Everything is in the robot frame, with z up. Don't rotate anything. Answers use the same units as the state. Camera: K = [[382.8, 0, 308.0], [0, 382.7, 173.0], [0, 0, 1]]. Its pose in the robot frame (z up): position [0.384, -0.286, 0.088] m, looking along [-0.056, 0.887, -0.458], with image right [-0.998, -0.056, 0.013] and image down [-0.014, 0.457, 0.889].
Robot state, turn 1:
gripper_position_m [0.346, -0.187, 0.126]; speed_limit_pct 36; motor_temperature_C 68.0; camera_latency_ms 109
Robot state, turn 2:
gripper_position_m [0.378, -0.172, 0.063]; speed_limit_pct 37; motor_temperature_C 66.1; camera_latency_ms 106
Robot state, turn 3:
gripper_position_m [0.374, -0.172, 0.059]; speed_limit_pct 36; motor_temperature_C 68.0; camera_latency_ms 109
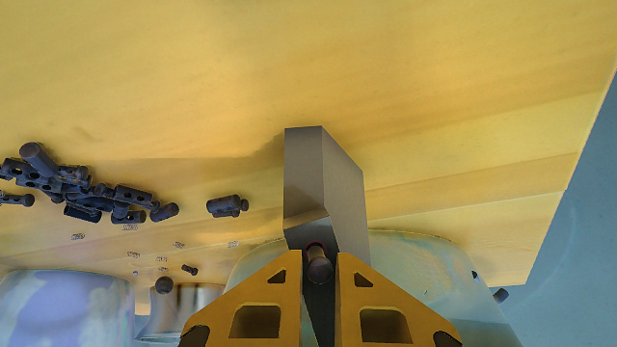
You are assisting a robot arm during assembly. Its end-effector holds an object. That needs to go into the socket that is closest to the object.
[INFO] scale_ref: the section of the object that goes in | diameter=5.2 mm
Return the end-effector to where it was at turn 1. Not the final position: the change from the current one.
[-0.028, -0.015, 0.067]
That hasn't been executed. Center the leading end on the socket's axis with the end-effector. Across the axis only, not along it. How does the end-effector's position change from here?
[0.000, 0.000, 0.000]
